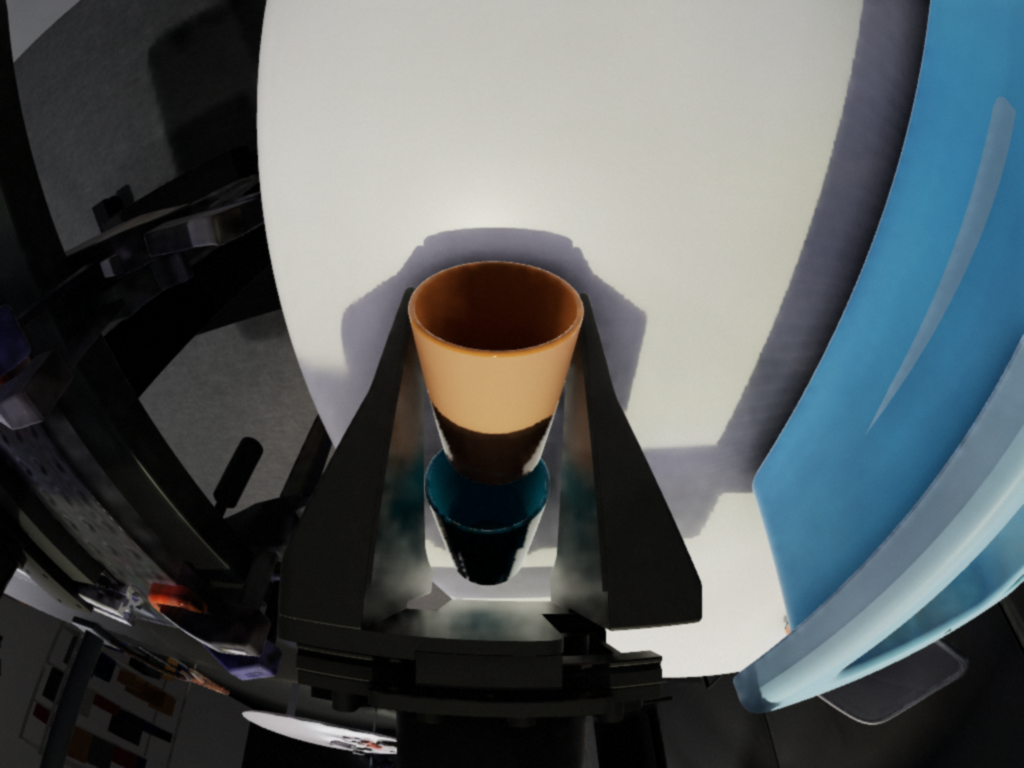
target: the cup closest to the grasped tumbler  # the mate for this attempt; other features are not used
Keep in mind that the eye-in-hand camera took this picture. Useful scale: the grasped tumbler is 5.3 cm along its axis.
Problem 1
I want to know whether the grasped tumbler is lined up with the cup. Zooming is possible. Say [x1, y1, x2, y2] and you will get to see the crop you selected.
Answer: [340, 230, 760, 650]
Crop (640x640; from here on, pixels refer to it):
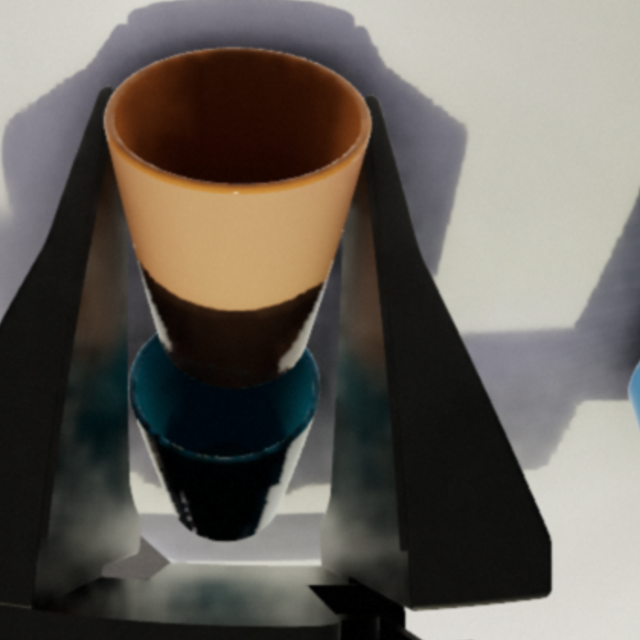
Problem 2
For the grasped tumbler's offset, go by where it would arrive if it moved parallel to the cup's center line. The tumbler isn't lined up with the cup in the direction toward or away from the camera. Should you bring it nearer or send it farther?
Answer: Nearer
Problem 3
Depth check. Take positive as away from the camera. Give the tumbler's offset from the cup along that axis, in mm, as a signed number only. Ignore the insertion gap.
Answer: +3.8
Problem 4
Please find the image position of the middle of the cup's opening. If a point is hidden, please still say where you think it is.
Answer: (224, 379)
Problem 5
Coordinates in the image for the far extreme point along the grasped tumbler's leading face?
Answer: (233, 277)
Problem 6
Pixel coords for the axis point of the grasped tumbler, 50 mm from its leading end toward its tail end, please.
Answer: (237, 120)
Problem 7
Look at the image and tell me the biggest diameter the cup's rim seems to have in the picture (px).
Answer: 178 px
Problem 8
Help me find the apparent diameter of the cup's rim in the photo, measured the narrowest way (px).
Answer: 142 px
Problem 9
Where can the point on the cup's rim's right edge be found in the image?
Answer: (314, 379)
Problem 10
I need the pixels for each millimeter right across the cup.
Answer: 4.7
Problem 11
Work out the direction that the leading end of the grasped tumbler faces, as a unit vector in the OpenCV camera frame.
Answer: [-0.04, 0.74, 0.67]
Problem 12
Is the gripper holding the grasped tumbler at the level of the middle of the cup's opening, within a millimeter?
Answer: no
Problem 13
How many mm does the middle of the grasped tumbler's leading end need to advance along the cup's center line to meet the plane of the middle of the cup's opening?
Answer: 11.6 mm
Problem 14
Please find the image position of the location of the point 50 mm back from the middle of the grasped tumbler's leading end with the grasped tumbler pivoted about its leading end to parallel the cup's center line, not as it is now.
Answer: (237, 116)
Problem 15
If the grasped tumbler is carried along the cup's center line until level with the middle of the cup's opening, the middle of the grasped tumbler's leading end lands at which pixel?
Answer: (233, 365)
